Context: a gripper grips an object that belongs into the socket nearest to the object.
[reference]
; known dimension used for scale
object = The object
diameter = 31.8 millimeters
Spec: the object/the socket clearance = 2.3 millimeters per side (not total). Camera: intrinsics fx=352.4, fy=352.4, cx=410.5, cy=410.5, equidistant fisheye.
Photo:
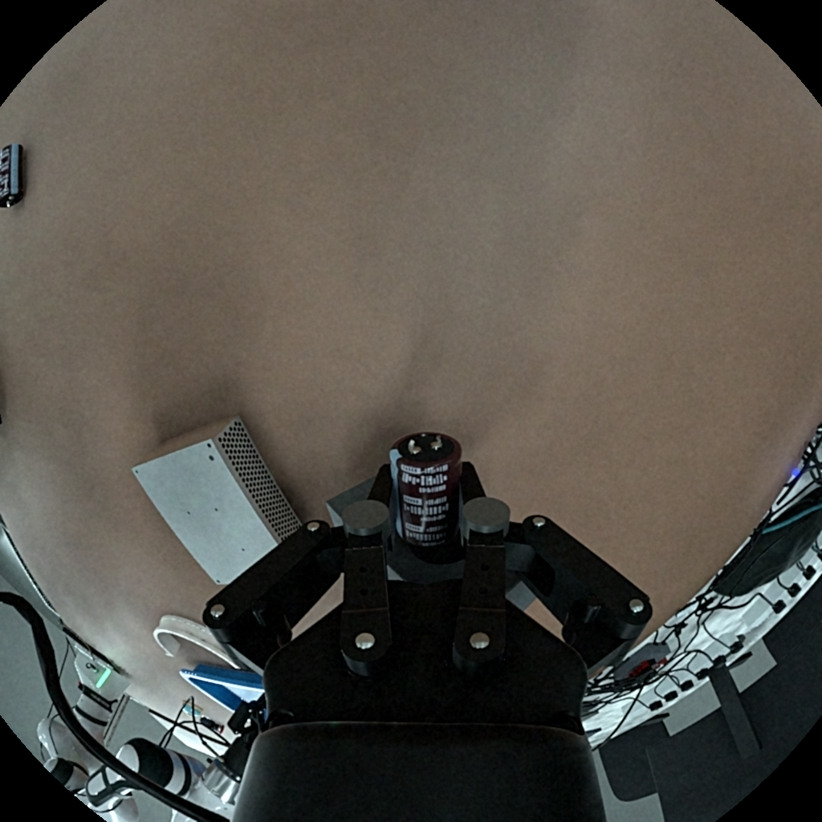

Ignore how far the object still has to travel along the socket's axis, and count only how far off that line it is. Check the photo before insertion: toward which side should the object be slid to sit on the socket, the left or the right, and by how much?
The right, 7.2 mm

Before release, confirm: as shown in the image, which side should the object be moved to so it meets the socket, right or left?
Right

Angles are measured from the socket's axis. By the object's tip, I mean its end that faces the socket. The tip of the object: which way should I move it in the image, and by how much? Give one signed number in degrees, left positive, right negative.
-6°

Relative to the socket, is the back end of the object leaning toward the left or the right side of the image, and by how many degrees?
Toward the right side, 6 degrees

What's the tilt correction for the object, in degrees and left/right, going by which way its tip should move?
6° right

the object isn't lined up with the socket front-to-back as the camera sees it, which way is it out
back, away from the camera
